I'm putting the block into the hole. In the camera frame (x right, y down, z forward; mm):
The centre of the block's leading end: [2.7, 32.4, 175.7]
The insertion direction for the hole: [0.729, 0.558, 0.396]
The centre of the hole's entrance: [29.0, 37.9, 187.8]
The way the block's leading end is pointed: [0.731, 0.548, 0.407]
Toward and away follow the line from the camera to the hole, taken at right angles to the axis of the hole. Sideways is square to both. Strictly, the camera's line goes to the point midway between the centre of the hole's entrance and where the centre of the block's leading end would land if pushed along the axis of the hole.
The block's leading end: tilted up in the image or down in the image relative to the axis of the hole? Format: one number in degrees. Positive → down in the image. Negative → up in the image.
-0.6
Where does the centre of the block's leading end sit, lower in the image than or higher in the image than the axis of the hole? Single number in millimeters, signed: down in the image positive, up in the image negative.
11.7
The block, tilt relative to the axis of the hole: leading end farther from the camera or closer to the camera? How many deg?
Farther, 0.6°
